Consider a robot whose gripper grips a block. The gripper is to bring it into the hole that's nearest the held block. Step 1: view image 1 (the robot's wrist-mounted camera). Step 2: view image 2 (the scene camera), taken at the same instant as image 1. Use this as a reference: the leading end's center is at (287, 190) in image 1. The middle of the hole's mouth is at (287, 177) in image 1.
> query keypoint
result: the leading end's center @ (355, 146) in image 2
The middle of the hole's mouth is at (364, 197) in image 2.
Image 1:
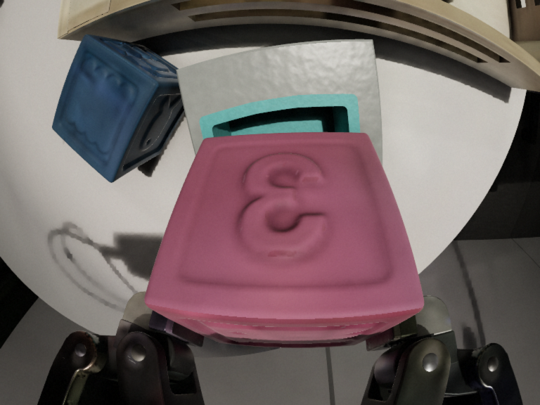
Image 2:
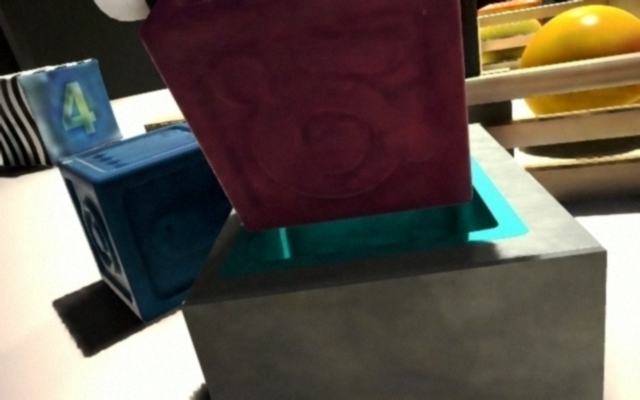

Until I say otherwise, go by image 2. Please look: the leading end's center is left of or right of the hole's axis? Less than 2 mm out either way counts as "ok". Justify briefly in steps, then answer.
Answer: Leading end at (355, 146), hole at (364, 197)
Gap along the axis ≈ 14.4 mm
Pushed straight in, it lands at (363, 197)
Its miss has a component of 0.8 px left
Scale that way ≈ 3.68 px/mm
Offset = 0.8 / 3.68 = 0.2 mm
=> ok
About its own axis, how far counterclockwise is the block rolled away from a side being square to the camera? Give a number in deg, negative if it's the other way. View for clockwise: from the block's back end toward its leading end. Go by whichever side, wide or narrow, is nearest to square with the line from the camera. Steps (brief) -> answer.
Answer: Across its leading end, its midline runs from (261, 162) to (458, 130)
Square to the camera, that would run from (260, 173) to (454, 119)
So it's rolled about 10° clockwise
=> -10
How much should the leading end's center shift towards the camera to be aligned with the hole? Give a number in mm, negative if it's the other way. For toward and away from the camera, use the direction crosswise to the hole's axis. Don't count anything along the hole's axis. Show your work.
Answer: Image 2: leading end at (355, 146), hole at (364, 197)
Image 1: leading end at (287, 190), hole at (287, 177)
Let g be the gap along the axis, d the offset away from image 2's camera, and s the offset to the right in image 2
s ≈ -0.2 mm
In image 2 it looks 13.4 mm out along the axis: 0.93 g + 0.37 d = 13.4
In image 1 it looks 4.8 mm out along the axis: 0.34 g - 0.93 d - 0.11 s = 4.8
Solving: g = 14.4 mm, d = 0.1 mm
=> 0.1
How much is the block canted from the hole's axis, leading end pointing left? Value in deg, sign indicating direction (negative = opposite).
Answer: -5
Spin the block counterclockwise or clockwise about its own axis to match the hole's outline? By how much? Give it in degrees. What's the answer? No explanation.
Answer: counterclockwise, 6°
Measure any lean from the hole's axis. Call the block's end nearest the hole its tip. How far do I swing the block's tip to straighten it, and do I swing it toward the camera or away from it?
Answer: 23°, toward the camera
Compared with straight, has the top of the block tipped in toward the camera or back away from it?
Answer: It has tipped 23 degrees in toward the camera.
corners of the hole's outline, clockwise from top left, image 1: (210, 122), (346, 102), (352, 226), (239, 239)
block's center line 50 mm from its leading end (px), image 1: (284, 327)
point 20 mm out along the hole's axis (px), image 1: (288, 196)
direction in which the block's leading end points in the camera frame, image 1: [0.06, -0.76, 0.65]
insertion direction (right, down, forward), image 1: [0.06, -0.44, 0.90]
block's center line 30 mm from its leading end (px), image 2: (327, 45)
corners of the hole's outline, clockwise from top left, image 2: (276, 177), (449, 149), (501, 228), (243, 264)
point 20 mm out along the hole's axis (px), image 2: (352, 126)
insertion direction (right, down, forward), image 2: [0.18, 0.91, 0.36]
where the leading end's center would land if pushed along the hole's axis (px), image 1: (287, 177)
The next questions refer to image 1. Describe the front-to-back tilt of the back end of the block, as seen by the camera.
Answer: Leaning away from the camera
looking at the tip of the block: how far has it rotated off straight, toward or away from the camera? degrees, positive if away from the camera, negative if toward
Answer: -23°
